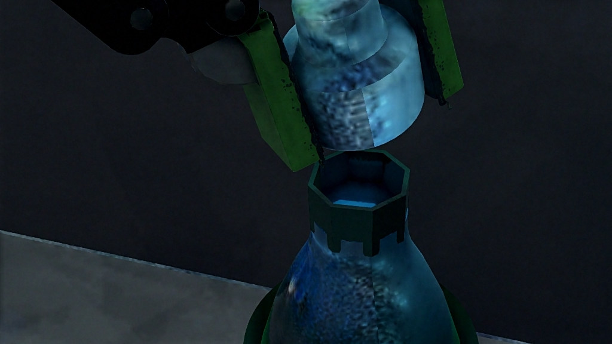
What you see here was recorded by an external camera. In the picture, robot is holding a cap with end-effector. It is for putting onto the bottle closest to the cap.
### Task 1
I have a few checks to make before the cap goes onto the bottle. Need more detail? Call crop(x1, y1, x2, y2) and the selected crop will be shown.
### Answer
crop(190, 0, 490, 300)
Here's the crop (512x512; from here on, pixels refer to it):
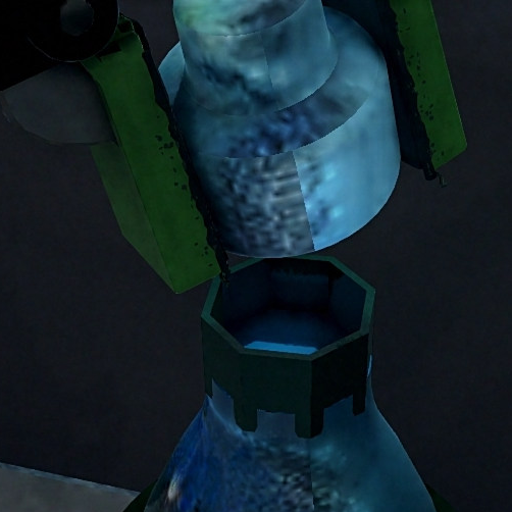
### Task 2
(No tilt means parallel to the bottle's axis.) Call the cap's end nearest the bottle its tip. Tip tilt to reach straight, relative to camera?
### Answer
13° toward the camera.
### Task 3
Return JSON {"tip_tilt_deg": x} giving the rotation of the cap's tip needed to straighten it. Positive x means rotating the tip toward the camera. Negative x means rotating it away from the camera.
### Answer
{"tip_tilt_deg": 13}
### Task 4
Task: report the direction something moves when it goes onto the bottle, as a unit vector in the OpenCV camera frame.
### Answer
[0.05, 0.78, 0.62]
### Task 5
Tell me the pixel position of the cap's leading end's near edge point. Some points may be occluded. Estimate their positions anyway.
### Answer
[290, 262]
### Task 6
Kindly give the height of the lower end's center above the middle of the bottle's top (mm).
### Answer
24.5
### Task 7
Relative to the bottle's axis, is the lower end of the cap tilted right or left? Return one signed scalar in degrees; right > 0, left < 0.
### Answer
9
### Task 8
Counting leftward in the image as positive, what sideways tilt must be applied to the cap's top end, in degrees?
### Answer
-9°
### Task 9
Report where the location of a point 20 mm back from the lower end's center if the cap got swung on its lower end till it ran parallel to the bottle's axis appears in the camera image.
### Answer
[285, 56]
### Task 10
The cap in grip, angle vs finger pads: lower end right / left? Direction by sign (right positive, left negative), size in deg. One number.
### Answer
1
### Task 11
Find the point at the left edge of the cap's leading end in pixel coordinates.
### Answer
[175, 189]
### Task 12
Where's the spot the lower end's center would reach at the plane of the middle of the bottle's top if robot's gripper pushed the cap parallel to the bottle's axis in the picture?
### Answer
[286, 301]
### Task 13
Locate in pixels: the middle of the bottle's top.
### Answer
[288, 302]
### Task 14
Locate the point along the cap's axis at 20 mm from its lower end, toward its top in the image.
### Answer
[262, 76]
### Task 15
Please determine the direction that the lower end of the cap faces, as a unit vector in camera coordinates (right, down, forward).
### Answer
[0.22, 0.62, 0.75]
